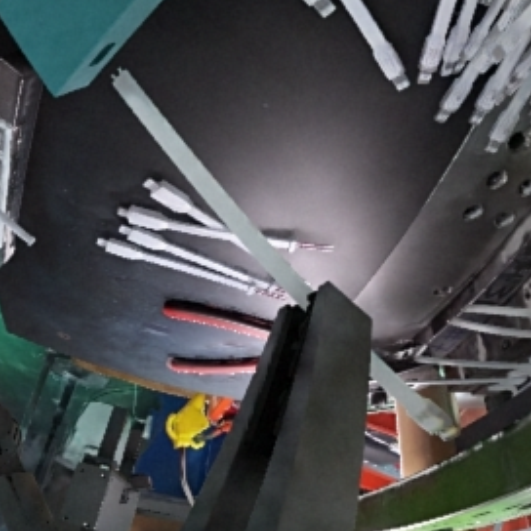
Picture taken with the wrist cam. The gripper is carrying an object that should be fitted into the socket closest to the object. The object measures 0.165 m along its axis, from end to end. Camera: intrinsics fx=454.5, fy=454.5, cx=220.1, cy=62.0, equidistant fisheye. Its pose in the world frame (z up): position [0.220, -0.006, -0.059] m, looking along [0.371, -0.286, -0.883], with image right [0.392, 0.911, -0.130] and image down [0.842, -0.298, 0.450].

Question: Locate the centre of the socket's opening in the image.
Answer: (102, 54)
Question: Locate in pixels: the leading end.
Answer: (115, 71)
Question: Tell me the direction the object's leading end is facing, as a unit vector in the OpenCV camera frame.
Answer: [-0.66, -0.73, 0.20]
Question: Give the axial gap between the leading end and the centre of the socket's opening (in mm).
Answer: 6.0 mm
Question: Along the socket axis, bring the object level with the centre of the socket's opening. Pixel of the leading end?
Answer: (103, 56)
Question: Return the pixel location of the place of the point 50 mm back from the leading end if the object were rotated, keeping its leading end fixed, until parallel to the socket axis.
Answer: (222, 204)
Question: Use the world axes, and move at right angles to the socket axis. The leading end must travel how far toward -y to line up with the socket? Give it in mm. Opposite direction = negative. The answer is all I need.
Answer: -0.9
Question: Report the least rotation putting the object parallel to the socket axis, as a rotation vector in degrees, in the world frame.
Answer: [0, 4, -4]
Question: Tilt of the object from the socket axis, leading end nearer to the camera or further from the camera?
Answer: further
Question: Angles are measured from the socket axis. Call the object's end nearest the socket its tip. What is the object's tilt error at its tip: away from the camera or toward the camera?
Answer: The tip is off by 5° away from the camera.
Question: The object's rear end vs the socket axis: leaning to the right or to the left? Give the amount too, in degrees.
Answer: right, 1 deg
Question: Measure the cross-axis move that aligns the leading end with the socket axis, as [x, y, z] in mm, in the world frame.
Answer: [-1.1, 0.9, 1.6]
